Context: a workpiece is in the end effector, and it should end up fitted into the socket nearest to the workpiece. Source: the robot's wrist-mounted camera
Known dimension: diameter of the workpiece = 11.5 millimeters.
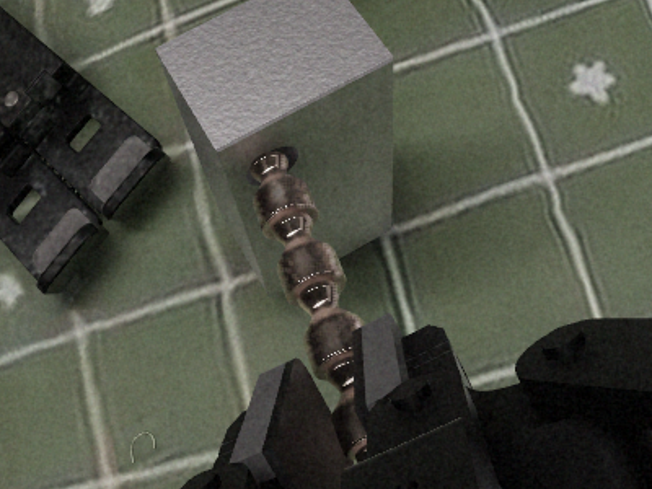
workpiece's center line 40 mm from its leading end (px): (332, 330)
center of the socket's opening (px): (272, 166)

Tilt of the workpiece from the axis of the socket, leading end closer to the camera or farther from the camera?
farther

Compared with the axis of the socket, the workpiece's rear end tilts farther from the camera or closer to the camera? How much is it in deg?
closer, 10°
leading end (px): (267, 163)

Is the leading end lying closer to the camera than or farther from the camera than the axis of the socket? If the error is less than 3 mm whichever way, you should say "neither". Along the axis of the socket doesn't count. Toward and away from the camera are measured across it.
closer
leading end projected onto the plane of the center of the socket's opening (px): (264, 158)
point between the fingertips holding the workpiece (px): (353, 408)

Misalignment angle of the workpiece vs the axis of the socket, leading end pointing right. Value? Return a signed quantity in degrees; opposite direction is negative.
9
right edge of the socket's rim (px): (297, 150)
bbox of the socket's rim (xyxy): [246, 146, 298, 185]
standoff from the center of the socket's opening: 1.3 mm

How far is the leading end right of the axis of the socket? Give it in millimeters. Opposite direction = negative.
-0.5
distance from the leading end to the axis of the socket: 4.7 mm
